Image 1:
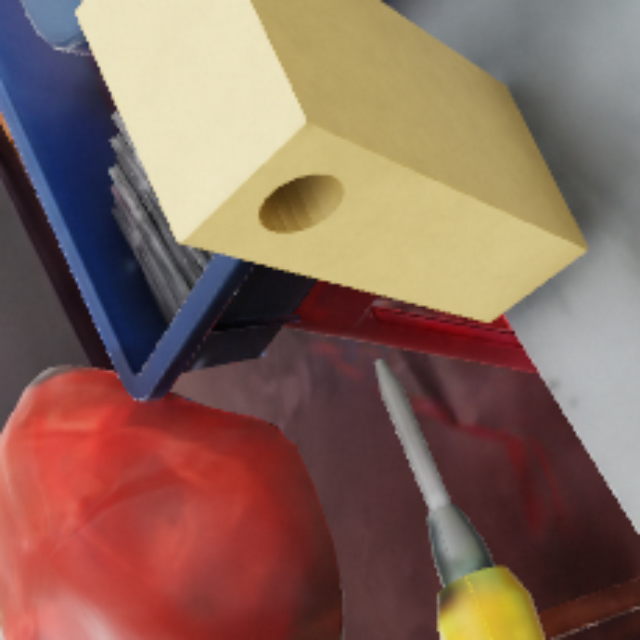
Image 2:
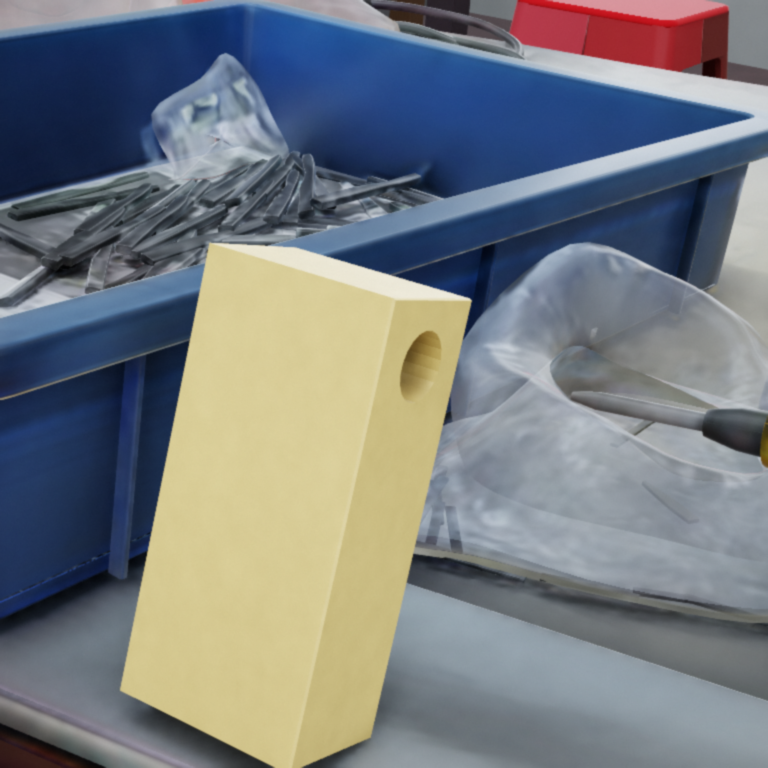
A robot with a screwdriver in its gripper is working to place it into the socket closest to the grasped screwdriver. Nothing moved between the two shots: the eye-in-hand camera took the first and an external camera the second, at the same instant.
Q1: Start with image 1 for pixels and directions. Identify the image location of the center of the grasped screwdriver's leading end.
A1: (379, 361)
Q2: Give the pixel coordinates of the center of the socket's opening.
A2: (301, 204)
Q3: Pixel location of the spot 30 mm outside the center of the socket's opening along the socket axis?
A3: (377, 366)
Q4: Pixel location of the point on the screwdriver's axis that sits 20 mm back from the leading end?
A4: (427, 475)
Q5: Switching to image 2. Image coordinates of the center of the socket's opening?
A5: (421, 367)
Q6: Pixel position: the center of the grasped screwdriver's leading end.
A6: (572, 396)
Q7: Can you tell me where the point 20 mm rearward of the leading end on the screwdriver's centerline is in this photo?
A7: (673, 416)
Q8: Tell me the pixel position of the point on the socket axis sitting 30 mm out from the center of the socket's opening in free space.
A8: (557, 411)
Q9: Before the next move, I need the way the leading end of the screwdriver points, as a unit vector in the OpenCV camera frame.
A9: [-0.85, -0.18, 0.50]
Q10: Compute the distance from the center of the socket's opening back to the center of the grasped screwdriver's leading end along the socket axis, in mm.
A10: 31
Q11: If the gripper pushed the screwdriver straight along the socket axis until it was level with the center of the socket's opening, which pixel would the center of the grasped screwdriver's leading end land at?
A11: (431, 351)
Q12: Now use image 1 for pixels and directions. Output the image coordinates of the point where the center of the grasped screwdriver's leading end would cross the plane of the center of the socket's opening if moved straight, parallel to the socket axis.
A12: (299, 190)
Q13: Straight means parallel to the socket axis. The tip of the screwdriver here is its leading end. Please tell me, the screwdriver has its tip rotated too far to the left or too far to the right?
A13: Too far to the right.
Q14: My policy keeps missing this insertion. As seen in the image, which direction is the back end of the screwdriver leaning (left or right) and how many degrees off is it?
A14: Left, 2.3 degrees
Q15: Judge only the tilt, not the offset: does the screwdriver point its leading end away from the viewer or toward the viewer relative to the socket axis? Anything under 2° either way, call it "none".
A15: Away
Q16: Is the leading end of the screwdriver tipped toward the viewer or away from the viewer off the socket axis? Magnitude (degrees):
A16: 5.4° away
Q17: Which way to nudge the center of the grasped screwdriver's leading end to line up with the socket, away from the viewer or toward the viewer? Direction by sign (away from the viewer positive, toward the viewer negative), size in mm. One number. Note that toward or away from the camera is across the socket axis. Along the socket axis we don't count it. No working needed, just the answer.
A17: 4
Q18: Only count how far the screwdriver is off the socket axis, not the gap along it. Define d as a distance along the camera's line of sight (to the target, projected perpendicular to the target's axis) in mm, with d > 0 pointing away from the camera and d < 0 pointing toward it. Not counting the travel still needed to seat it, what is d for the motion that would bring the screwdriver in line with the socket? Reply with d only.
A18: 4
